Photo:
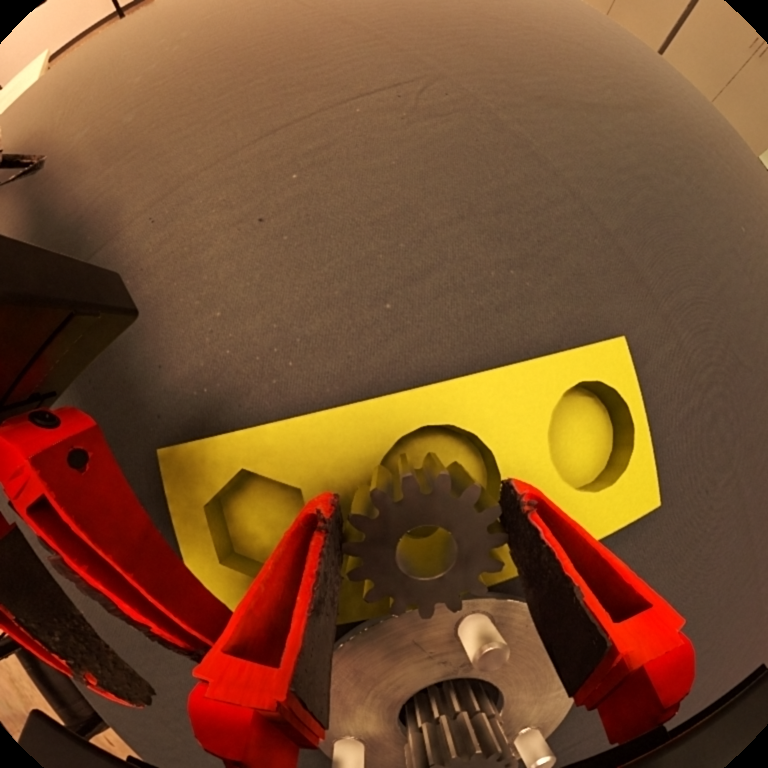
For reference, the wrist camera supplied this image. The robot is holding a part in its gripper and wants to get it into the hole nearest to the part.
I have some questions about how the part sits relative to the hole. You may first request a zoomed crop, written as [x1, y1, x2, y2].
[240, 390, 520, 670]
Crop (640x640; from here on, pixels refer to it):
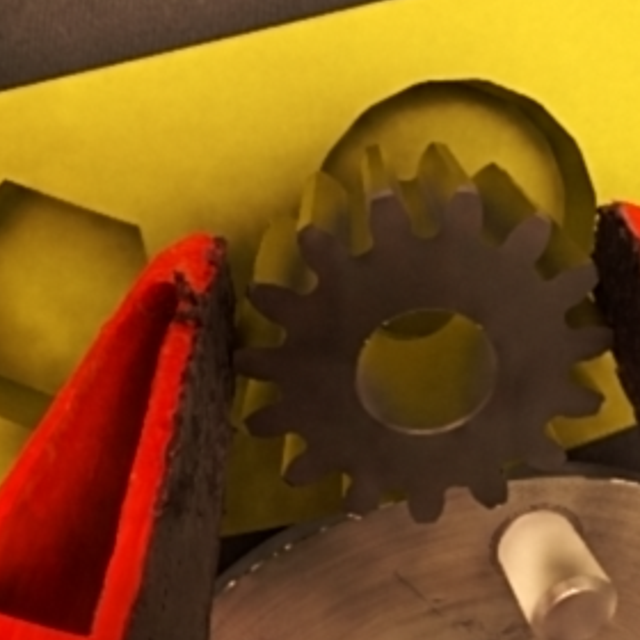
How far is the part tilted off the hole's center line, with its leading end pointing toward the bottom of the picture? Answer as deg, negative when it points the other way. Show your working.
Leading end at [408, 290]
20 mm back along its center line: [422, 352]
If it were straight, that would be at [430, 327]
The difference has a component of 24.4 px toward the bottom of the picture
At about 8.27 px/mm, that's 24.4 / 8.27 = 3.0 mm
Its rear end leans asin(3.0 / 20) = 9° that way, so its leading end points toward the top of the picture
So: -9
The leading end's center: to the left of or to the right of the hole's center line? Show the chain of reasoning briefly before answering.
Leading end at [408, 290], hole at [457, 225]
Gap along the axis ≈ 6.1 mm
Pushed straight in, it lands at [402, 281]
Its miss has a component of 54.4 px to the left
Scale that way ≈ 6.86 px/mm
Offset = 54.4 / 6.86 = 7.9 mm
So: left
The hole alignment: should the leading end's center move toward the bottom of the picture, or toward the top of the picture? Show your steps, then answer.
Leading end at [408, 290], hole at [457, 225]
Gap along the axis ≈ 6.1 mm
Pushed straight in, it lands at [402, 281]
Its miss has a component of 54.3 px toward the bottom of the picture
Scale that way ≈ 6.73 px/mm
Offset = 54.3 / 6.73 = 8.1 mm
So: up
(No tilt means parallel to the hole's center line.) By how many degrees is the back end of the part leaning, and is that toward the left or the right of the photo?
2°, toward the left.
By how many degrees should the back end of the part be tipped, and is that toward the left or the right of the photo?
2°, toward the right.
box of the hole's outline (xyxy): [307, 78, 595, 365]
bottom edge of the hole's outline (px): [455, 366]
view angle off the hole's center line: 13°
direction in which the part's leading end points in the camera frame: [0.01, 0.01, 1.00]
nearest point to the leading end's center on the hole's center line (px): [465, 231]
